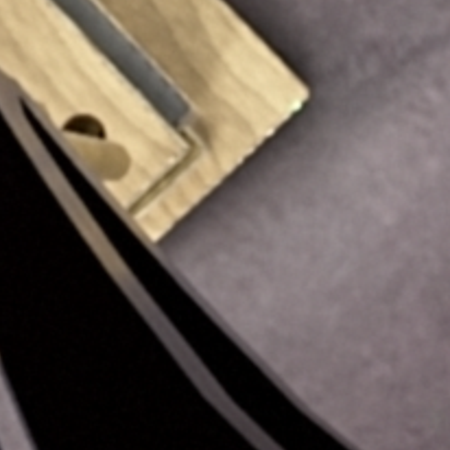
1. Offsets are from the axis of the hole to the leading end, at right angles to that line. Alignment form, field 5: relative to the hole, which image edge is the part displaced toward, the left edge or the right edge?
Right edge
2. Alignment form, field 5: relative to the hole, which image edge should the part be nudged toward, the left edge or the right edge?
Left edge
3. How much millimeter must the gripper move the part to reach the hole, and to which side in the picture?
7.1 mm to the left
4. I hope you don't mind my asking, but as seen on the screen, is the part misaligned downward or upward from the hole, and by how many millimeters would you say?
Downward, 4.2 mm
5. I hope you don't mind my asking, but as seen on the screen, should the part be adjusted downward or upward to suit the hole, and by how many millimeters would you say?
Upward, 4.2 mm
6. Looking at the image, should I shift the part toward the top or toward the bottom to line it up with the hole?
Shift it toward the top of the image.
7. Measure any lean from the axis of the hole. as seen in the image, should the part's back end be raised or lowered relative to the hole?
it should be lowered.
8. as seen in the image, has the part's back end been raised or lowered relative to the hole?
it's been raised.
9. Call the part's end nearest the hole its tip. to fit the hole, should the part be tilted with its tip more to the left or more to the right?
left
